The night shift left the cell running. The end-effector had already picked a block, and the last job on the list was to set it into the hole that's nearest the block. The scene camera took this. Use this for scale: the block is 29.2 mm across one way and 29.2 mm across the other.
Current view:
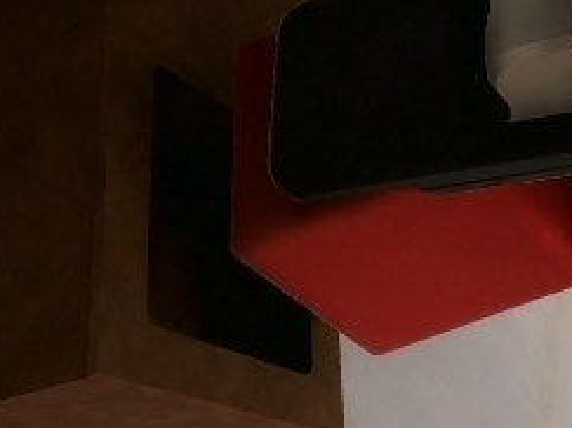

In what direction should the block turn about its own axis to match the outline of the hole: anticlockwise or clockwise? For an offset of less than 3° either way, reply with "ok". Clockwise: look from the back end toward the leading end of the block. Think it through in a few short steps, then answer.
Across its leading end, its midline runs from x=301, y=111 to x=304, y=314
Matched to the hole, that would run from x=289, y=101 to x=318, y=322
So it's rolled about 11° clockwise
Answer: Anticlockwise
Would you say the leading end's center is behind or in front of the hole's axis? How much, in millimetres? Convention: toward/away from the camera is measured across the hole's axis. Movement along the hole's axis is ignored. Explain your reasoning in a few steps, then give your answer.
Leading end at x=303, y=206, hole at x=237, y=227
Gap along the axis ≈ 6.9 mm
Pushed straight in, it lands at x=253, y=220
Its miss has a component of 17.0 px away from the viewer
Scale that way ≈ 4.7 px/mm
Offset = 17.0 / 4.7 = 3.6 mm
Answer: Behind, 3.6 mm
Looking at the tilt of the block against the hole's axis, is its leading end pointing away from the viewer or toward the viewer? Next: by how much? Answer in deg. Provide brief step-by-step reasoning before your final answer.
If it were straight, the block would be seen about 61° from end-on
It's seen about 64° from end-on
Its back end leans 64 - 61 = 3° away from the viewer, so its leading end points toward the viewer
Answer: Toward, 3°
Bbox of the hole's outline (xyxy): [146, 61, 312, 377]
